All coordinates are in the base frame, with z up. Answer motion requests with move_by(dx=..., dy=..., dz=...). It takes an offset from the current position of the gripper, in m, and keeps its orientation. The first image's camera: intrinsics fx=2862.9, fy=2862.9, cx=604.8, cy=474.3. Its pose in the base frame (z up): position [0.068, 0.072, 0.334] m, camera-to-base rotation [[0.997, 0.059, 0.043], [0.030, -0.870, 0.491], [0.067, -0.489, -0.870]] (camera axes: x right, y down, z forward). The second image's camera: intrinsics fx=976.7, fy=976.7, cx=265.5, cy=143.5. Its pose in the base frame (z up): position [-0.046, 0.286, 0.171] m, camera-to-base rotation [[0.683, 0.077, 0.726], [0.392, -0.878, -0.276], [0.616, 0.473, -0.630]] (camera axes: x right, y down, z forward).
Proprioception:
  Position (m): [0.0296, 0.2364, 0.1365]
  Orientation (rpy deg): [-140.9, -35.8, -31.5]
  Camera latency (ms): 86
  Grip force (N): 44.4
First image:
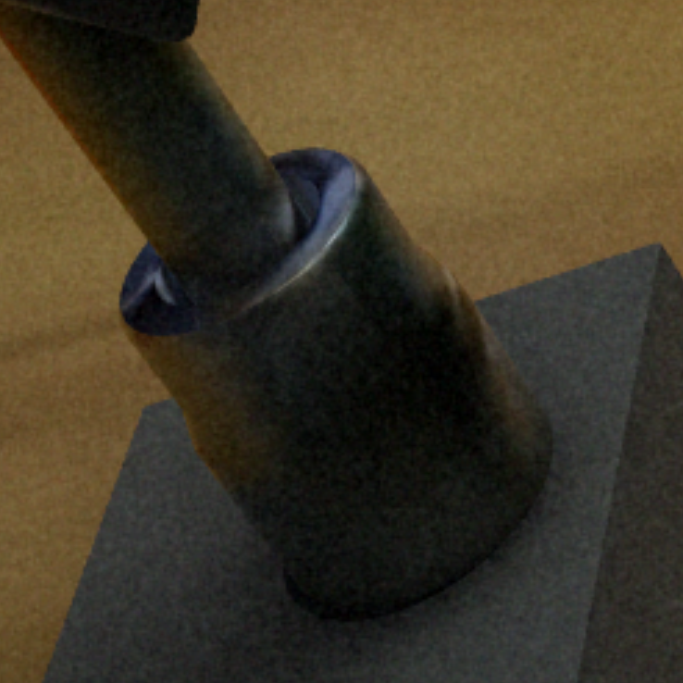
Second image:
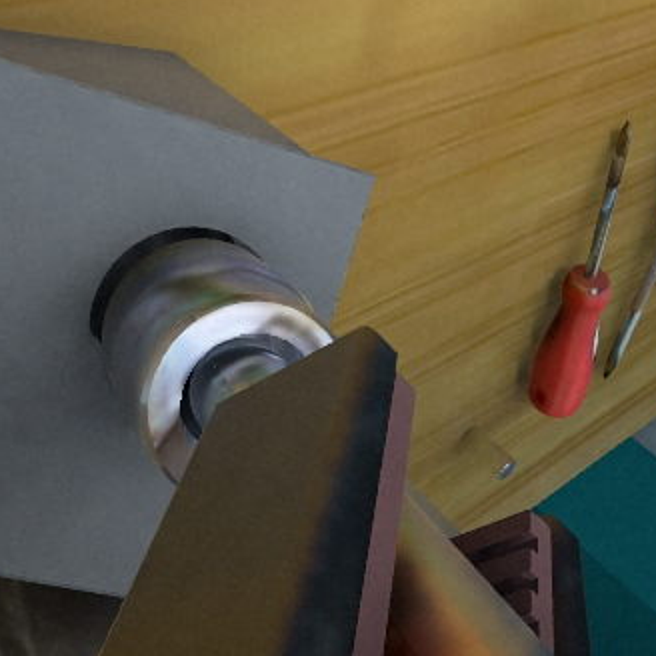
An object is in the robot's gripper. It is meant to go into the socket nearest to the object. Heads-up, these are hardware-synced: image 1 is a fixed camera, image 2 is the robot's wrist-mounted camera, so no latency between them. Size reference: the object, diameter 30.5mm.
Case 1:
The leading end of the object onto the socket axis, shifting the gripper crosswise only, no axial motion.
move_by(dx=-0.0013, dy=0.0007, dz=-0.0011)
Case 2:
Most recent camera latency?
86 ms
